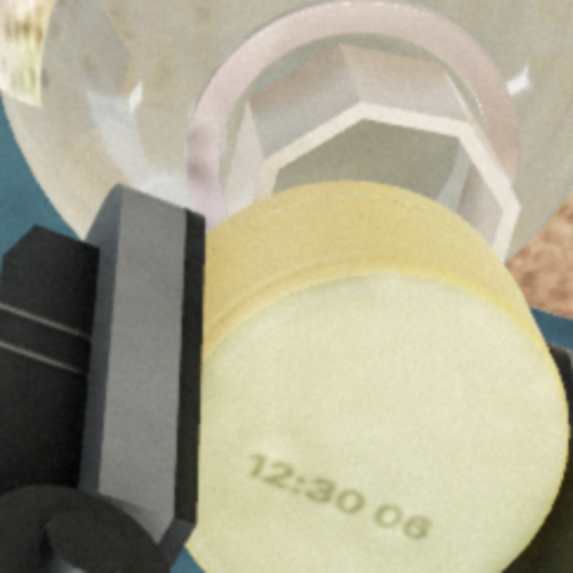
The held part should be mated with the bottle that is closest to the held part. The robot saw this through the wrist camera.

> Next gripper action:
Swing the held part's rear end 2° farther from the camera, pivoting on its leading end. Shift the held part 7 mm right and 2 mm farther from the camera. Then guide it straight on.
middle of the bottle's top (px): [380, 234]
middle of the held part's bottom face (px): [336, 358]
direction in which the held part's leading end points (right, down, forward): [-0.19, -0.47, 0.86]
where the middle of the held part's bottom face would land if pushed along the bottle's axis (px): [301, 235]
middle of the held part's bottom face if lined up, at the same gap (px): [424, 356]
